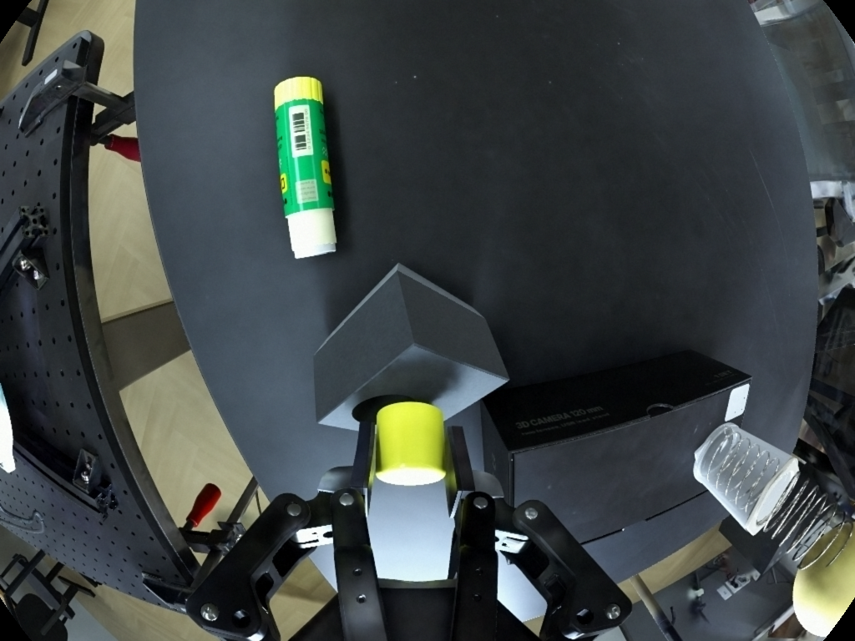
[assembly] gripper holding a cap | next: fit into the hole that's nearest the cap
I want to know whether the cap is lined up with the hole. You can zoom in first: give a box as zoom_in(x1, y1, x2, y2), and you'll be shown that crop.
zoom_in(300, 300, 520, 520)
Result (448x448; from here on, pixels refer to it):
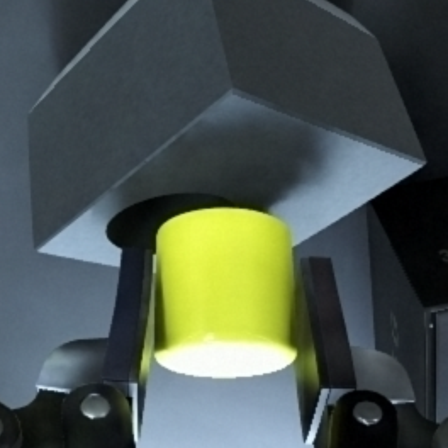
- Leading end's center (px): [224, 238]
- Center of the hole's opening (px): [173, 225]
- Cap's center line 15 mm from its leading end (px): [224, 299]
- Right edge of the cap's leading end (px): [291, 235]
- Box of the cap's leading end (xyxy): [156, 207, 291, 263]
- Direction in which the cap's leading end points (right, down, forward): [-0.03, -0.76, 0.65]

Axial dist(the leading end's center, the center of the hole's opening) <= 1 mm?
No
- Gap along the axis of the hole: 7 mm
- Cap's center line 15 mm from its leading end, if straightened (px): [237, 298]
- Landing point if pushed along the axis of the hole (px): [218, 211]

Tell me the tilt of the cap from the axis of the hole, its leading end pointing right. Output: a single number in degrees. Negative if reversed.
10

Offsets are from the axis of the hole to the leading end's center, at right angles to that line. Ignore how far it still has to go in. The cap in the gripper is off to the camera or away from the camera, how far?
To the camera, 3 mm.

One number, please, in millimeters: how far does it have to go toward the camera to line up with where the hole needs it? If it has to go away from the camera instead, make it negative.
-3 mm
